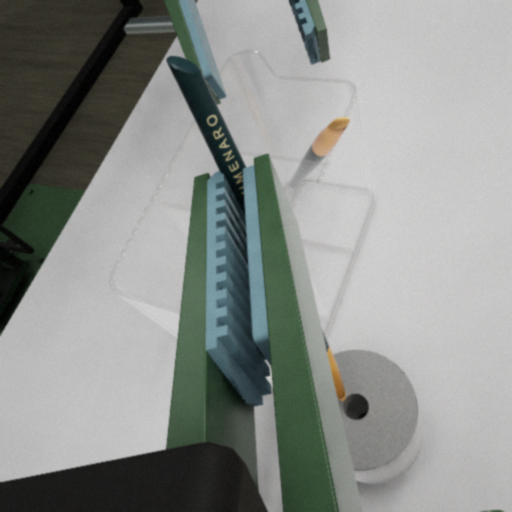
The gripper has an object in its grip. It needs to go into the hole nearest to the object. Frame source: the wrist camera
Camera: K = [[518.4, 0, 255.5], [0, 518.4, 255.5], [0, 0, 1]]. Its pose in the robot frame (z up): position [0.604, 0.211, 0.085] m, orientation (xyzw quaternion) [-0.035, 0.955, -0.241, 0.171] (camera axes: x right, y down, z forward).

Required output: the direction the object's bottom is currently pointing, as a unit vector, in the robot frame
[-0.05, 0.19, -0.98]
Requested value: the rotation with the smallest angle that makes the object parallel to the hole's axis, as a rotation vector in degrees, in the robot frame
[-11, -3, 0]
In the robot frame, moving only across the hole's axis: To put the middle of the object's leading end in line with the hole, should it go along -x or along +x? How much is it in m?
-x, 0.0047 m
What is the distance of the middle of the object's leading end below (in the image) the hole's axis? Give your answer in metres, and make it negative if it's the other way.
-0.0024
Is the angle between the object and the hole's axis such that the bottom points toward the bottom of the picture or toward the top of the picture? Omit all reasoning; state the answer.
down
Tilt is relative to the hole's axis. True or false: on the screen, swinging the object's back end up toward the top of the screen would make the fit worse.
True
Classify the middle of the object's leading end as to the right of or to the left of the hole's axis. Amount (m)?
left, 0.0044 m
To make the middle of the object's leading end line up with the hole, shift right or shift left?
right
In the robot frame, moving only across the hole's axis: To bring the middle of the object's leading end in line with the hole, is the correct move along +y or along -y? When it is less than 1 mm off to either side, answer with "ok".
+y
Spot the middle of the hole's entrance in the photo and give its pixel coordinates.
(355, 406)
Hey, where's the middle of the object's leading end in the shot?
(343, 401)
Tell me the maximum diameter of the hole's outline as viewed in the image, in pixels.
26 px
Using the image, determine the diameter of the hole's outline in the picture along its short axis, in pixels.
26 px
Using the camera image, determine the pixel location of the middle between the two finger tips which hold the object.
(248, 204)
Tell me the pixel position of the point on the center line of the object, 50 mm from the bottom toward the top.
(312, 335)
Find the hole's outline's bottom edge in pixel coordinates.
(356, 419)
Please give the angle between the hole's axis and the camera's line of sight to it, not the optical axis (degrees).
15°
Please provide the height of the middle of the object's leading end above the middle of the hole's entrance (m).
0.0003 m
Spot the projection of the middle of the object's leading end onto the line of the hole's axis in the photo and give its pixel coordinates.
(355, 406)
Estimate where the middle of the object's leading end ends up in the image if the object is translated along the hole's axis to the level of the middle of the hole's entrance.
(343, 401)
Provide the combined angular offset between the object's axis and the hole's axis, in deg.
11°
